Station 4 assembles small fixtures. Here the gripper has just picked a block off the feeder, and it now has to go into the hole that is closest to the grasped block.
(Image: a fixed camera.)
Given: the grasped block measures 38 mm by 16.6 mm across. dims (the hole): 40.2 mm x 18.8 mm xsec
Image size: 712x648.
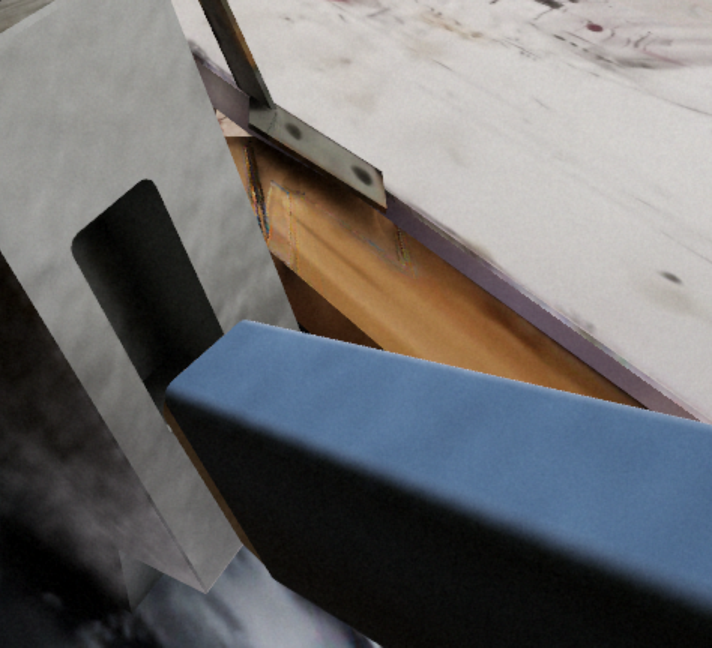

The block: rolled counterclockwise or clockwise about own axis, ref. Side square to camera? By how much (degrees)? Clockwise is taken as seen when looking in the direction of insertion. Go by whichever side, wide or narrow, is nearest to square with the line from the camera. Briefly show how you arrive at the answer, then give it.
Across its leading end, its midline runs from (204,483) to (277,412)
Square to the camera, that would run from (221,497) to (263,397)
So it's rolled about 29° clockwise
So: clockwise, 29°
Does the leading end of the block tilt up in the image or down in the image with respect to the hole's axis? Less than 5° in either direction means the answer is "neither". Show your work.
Leading end at (242,447)
50 mm back along its center line: (568,589)
If it were straight, that would be at (611,563)
The difference has a component of 27.8 px down in the image
At about 10.38 px/mm, that's 27.8 / 10.38 = 2.7 mm
Its tail end leans asin(2.7 / 50) = 3° that way, so its leading end points up in the image
So: neither
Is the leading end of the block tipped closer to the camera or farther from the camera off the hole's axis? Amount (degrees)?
farther, 10°
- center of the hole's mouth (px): (163,312)
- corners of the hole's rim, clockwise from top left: (65,242), (150,172), (239,367), (174,440)
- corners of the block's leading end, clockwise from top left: (153,399), (233,328), (317,486), (250,557)
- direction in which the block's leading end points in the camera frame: [-0.58, -0.14, 0.80]
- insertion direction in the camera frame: [-0.72, -0.13, 0.68]
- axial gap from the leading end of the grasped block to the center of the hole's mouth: 20.2 mm
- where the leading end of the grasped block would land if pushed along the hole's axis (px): (148,417)
